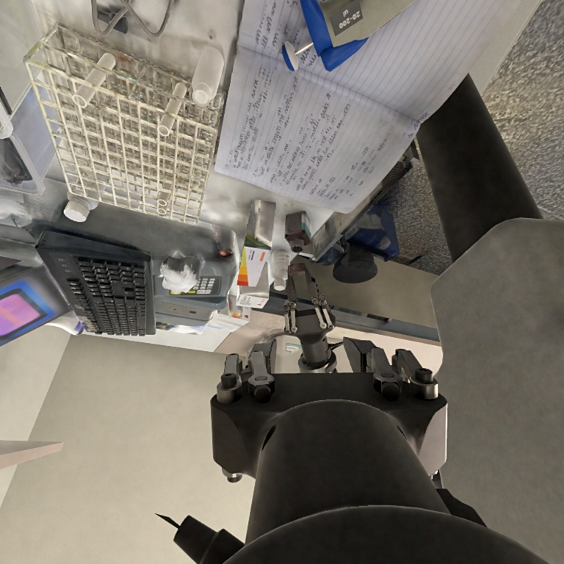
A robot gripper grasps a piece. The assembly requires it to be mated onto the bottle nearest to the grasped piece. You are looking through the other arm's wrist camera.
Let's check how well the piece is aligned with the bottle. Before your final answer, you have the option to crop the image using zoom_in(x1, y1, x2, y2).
zoom_in(250, 210, 350, 310)
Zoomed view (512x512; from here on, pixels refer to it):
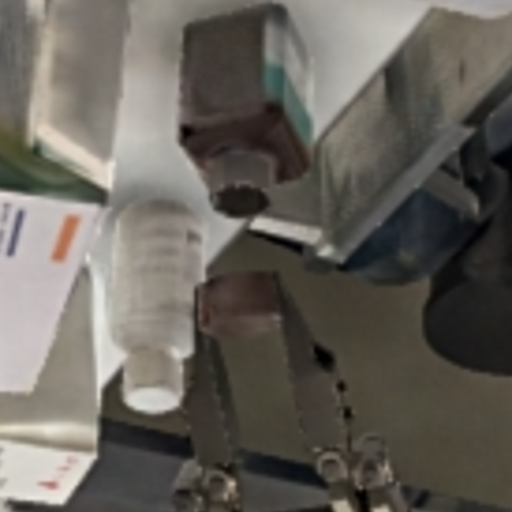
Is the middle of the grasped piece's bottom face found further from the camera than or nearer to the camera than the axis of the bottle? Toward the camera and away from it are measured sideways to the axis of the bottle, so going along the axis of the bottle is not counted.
further
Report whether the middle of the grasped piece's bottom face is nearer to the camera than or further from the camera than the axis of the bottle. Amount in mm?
further, 6.3 mm
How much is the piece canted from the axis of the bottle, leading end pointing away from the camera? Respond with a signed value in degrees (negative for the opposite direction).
-13
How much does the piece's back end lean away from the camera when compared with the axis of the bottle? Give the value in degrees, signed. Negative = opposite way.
13
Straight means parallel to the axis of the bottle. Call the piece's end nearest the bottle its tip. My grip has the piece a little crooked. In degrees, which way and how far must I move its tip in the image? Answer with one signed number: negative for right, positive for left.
-6°
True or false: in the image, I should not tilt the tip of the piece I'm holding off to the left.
True
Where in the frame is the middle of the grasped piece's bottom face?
(238, 283)
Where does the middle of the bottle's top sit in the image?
(242, 201)
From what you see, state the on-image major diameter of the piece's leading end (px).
83 px
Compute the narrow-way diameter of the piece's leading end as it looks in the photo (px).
26 px
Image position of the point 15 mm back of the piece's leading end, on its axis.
(243, 327)
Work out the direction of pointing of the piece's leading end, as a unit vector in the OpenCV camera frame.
[-0.08, -0.96, 0.26]
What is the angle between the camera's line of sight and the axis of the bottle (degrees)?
55 degrees
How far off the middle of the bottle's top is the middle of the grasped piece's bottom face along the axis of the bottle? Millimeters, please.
28.4 mm
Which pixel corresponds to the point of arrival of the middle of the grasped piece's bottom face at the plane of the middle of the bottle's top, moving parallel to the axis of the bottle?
(240, 212)
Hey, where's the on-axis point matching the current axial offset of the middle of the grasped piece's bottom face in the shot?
(240, 273)
